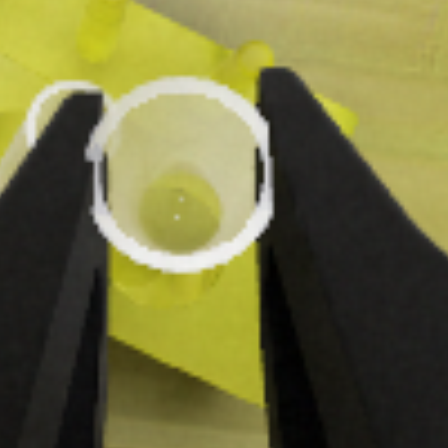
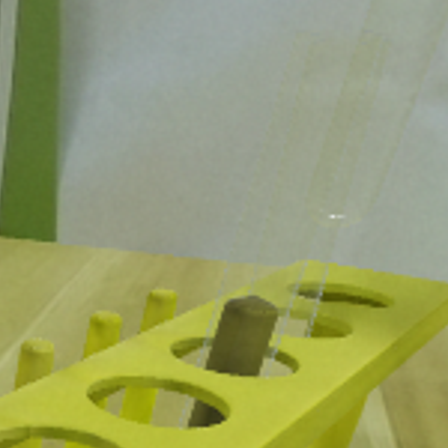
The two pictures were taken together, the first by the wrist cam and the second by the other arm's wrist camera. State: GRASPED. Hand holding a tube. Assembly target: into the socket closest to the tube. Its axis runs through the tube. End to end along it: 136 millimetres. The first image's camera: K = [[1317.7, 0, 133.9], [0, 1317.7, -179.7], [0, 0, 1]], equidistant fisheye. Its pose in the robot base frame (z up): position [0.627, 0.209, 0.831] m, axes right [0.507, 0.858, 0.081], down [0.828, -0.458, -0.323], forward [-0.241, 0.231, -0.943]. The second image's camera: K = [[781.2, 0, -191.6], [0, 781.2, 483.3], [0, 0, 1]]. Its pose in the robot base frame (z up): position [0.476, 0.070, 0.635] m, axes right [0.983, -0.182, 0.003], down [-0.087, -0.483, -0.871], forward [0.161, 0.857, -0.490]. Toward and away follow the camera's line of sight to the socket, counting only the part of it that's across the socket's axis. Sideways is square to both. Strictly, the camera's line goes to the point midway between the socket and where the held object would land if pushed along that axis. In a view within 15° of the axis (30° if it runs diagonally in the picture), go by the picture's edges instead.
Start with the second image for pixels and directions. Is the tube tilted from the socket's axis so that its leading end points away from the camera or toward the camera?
Away
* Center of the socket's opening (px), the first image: [165, 248]
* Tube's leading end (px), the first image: [180, 213]
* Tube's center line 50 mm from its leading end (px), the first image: [180, 205]
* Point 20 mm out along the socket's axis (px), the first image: [177, 248]
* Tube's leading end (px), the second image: [330, 226]
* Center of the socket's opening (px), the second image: [339, 294]
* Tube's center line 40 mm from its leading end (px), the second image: [399, 34]
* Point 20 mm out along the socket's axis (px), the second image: [368, 208]
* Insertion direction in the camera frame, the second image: [0.00, 0.87, 0.49]
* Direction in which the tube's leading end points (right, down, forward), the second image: [0.03, 0.81, 0.58]
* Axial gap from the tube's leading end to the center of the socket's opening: 15.2 mm
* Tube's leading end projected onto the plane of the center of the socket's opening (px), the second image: [309, 290]
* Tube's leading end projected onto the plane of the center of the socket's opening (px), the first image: [170, 215]
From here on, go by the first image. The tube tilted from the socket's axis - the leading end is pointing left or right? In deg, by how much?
Right, 6°
